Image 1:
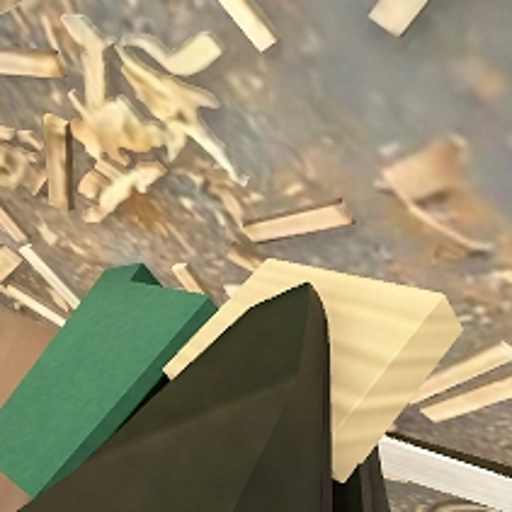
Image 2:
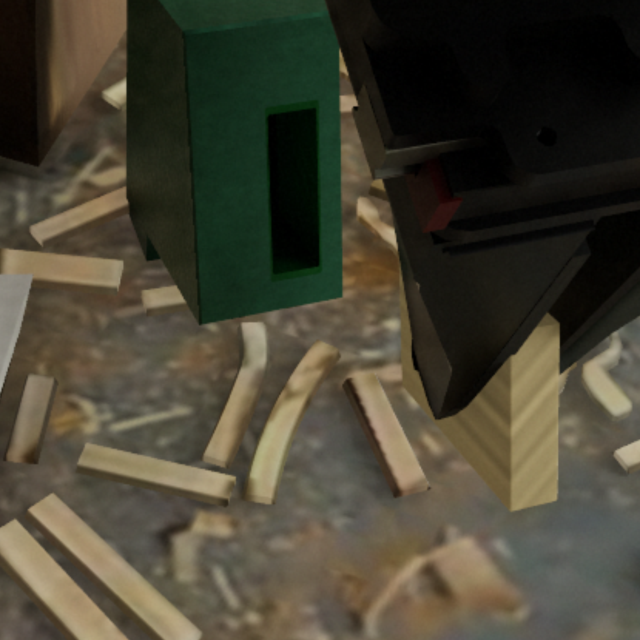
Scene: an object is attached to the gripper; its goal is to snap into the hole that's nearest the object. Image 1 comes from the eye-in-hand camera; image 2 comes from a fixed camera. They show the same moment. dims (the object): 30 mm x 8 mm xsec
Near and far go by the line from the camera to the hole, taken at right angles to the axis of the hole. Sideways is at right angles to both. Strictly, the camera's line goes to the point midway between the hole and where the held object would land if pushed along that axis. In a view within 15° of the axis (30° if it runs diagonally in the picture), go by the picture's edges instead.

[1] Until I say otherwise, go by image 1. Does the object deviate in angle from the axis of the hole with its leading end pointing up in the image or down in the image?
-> up
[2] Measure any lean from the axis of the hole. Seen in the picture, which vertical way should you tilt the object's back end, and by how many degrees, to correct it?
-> Up, 4°
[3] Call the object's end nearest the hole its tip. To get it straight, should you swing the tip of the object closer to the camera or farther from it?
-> closer
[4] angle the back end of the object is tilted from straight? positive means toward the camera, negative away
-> +2°
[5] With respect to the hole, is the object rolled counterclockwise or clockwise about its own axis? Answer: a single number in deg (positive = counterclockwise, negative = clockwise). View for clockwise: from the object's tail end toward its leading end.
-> 0
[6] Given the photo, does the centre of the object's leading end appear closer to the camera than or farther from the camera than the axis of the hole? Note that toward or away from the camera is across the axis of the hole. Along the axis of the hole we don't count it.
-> closer
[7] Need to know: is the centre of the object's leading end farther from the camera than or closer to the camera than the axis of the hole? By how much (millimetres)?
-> 7.4 mm closer
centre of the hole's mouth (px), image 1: (166, 397)
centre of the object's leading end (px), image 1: (228, 325)
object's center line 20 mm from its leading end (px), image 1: (292, 348)
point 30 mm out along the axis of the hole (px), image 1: (251, 431)
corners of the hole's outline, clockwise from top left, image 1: (199, 332), (220, 357), (131, 466), (106, 442)
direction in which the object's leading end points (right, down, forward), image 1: [-0.59, -0.13, 0.79]
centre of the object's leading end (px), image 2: (421, 302)
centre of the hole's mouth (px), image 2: (294, 192)
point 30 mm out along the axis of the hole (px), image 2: (354, 271)
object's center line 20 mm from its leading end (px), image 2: (469, 351)
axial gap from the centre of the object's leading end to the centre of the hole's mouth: 22.9 mm
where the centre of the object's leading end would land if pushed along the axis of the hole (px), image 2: (373, 242)
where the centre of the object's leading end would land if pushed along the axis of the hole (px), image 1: (164, 311)
